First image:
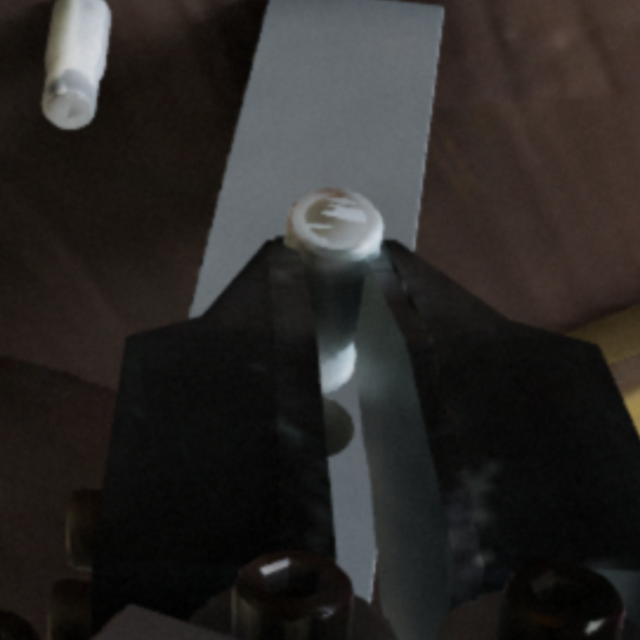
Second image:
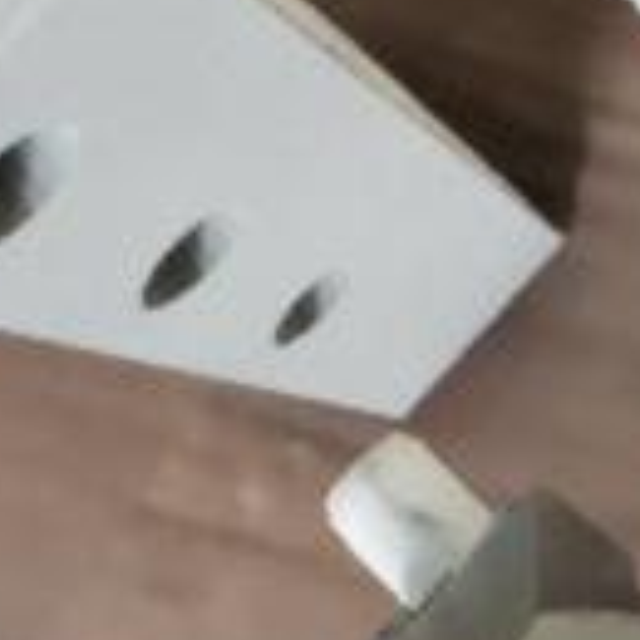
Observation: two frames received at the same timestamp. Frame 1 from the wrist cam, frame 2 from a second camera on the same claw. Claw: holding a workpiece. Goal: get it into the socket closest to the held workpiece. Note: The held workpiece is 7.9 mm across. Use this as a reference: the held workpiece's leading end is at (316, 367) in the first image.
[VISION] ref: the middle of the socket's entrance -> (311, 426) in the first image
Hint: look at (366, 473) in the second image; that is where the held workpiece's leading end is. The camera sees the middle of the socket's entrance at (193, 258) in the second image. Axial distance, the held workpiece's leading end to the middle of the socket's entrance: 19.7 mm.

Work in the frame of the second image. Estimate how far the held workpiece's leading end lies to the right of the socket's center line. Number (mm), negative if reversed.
-2

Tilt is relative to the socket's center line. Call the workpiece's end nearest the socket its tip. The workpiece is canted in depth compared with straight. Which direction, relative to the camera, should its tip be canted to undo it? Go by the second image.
Toward the camera

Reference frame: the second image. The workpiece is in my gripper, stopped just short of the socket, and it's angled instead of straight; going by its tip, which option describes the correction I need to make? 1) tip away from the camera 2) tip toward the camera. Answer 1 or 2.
2

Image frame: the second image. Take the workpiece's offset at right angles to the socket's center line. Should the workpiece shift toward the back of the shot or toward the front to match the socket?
Toward the back

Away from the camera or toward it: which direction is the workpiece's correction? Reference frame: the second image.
Away from the camera.

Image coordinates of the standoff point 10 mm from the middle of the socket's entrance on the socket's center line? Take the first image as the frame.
(319, 362)

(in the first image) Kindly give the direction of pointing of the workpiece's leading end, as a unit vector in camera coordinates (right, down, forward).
[-0.01, 0.58, 0.82]

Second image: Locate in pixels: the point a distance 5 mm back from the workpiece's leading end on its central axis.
(427, 537)

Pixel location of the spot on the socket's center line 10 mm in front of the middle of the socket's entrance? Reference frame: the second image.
(299, 365)

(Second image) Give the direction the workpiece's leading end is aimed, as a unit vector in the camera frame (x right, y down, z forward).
[-0.66, -0.62, 0.43]

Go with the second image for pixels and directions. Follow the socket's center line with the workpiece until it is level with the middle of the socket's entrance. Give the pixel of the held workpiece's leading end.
(137, 240)

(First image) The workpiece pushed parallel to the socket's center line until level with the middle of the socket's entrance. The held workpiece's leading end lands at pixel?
(301, 498)
